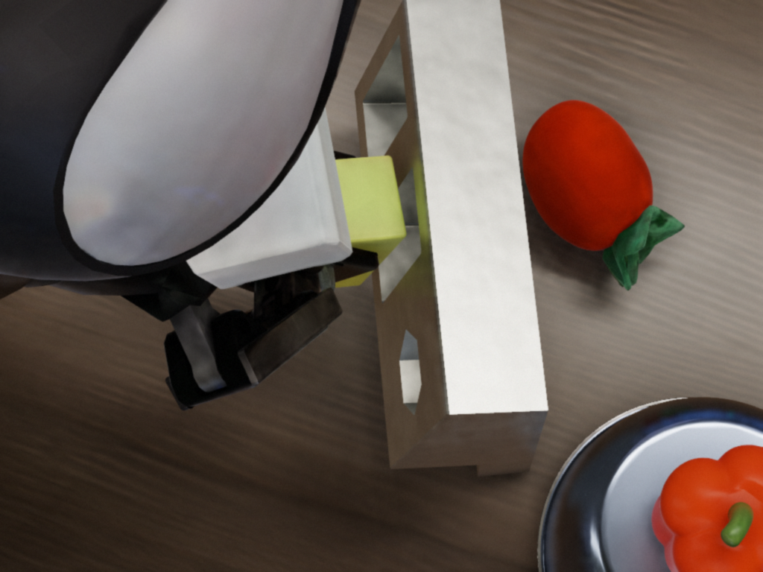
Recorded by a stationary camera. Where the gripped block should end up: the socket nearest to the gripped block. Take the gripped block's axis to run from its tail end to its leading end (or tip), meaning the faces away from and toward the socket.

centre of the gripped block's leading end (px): (376, 222)
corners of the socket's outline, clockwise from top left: (412, 166), (421, 252), (382, 304), (374, 224)
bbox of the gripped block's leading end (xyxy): [348, 154, 408, 286]
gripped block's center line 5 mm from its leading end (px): (363, 223)
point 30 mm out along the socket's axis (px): (312, 239)
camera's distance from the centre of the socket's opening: 69.3 cm
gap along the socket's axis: 5.3 mm
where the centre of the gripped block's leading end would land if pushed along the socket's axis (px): (391, 222)
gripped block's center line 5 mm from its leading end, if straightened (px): (363, 222)

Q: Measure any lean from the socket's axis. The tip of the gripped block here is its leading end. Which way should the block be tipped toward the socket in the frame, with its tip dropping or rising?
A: dropping

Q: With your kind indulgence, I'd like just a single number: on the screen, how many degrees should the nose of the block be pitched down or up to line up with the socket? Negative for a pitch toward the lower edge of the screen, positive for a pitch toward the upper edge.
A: -4°

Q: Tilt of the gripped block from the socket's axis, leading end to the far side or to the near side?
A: far side

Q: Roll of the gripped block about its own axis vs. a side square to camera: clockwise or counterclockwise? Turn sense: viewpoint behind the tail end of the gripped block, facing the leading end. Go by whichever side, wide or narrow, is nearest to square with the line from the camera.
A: counterclockwise

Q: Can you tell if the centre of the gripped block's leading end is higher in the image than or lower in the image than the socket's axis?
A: higher

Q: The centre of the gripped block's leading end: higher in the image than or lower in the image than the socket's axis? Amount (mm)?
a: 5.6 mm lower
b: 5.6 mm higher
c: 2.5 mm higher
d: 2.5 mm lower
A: b

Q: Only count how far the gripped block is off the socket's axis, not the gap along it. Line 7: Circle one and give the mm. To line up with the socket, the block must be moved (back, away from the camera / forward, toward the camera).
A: Forward, toward the camera, 7.7 mm

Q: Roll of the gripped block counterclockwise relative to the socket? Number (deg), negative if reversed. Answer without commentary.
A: -1
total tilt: 6°
